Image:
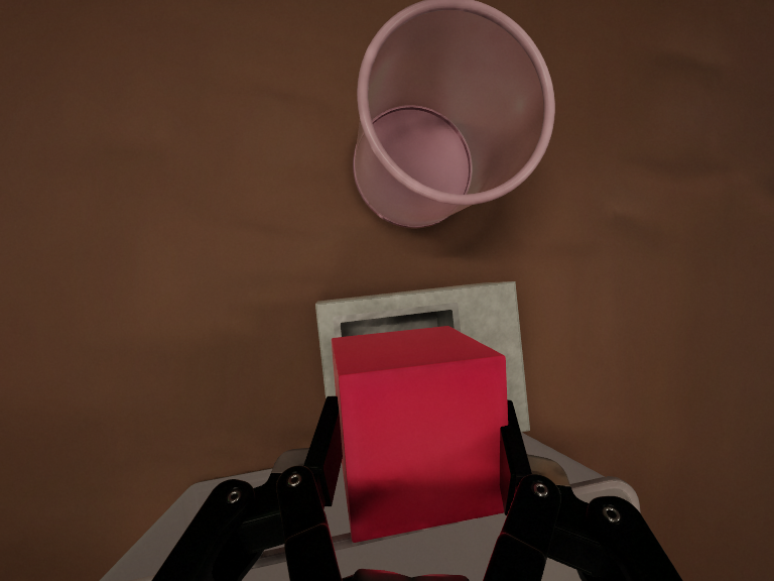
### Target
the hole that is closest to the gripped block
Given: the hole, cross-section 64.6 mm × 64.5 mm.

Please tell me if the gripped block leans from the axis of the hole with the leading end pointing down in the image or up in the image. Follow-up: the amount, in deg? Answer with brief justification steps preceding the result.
Leading end at (395, 389)
50 mm back along its center line: (421, 433)
If it were straight, that would be at (417, 422)
The difference has a component of 10.9 px down in the image
At about 2.56 px/mm, that's 10.9 / 2.56 = 4.3 mm
Its back end leans asin(4.3 / 50) = 5° that way, so its leading end points up in the image
Final answer: Up, 5°
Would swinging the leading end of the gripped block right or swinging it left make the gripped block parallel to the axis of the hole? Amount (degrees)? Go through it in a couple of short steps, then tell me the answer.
Leading end at (395, 389)
50 mm back along its center line: (421, 433)
If it were straight, that would be at (417, 422)
The difference has a component of 4.3 px right
At about 2.5 px/mm, that's 4.3 / 2.5 = 1.7 mm
Its back end leans asin(1.7 / 50) = 2° that way, so its leading end points left
Final answer: Right, 2°
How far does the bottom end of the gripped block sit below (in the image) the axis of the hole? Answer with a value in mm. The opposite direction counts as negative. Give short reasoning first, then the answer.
Leading end at (395, 389), hole at (403, 372)
Gap along the axis ≈ 17.2 mm
Pushed straight in, it lands at (390, 381)
Its miss has a component of 8.8 px down in the image
Scale that way ≈ 1.78 px/mm
Offset = 8.8 / 1.78 = 4.9 mm
Final answer: +4.9
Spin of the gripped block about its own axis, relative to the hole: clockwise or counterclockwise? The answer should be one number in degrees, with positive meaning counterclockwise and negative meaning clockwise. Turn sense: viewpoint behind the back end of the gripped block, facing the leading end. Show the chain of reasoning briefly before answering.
Across its leading end, its midline runs from (335, 397) to (452, 382)
Matched to the hole, that would run from (336, 399) to (452, 381)
So it's rolled about 1° clockwise
Final answer: -1
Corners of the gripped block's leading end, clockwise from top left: (330, 337), (449, 325), (454, 437), (340, 455)
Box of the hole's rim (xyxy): [340, 309, 463, 438]
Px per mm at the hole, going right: 1.7
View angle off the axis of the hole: 16°
